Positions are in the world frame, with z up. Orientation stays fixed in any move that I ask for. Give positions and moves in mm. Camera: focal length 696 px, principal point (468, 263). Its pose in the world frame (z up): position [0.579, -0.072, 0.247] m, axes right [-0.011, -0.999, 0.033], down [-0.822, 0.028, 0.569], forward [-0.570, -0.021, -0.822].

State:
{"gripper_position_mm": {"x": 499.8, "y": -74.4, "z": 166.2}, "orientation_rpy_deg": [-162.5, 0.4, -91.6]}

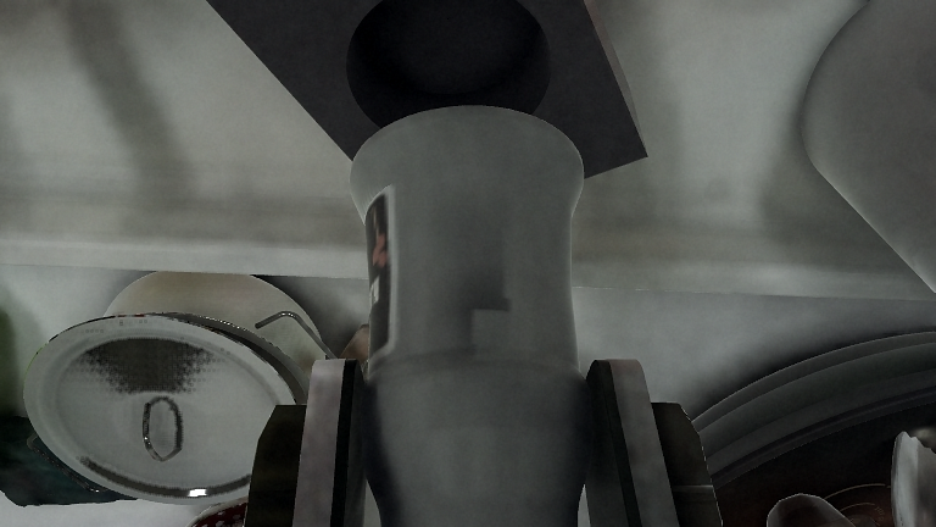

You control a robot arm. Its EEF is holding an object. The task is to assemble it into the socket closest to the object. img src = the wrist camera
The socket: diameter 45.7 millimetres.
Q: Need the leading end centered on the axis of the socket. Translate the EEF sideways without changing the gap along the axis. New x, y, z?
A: {"x": 497.5, "y": -71.7, "z": 165.4}
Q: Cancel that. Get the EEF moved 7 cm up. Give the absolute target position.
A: {"x": 499.8, "y": -74.4, "z": 236.2}
